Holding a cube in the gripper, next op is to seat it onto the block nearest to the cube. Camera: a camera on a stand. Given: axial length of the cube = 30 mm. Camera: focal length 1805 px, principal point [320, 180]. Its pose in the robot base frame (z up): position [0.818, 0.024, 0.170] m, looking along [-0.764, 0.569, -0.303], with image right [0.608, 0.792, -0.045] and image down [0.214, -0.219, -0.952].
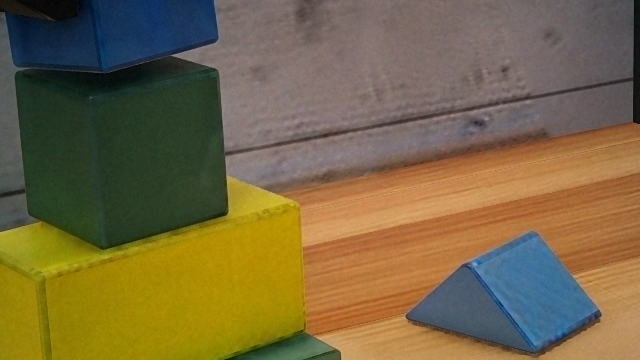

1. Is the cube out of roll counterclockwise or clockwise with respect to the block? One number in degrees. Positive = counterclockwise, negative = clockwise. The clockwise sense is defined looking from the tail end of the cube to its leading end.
+8
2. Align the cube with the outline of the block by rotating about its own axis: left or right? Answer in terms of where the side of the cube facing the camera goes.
Left
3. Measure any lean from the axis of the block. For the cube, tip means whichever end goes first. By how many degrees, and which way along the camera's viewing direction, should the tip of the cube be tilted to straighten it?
5° away from the camera
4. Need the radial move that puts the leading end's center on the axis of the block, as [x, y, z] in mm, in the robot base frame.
[-0.4, -0.3, 0.0]
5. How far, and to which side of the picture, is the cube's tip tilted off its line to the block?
4° to the right
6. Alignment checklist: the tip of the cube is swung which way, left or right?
right
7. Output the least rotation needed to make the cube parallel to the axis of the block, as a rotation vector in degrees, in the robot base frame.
[-1, 6, 0]
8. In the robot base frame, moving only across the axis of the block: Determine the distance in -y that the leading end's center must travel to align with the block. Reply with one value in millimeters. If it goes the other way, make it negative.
+0.3
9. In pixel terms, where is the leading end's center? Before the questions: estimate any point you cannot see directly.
[116, 55]
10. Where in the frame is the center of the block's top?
[115, 69]
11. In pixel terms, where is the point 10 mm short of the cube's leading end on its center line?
[108, 4]
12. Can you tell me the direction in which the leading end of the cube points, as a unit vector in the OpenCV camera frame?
[0.12, 0.96, 0.23]
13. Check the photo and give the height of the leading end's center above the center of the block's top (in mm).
2.6
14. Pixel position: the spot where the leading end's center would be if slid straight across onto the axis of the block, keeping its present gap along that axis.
[114, 55]
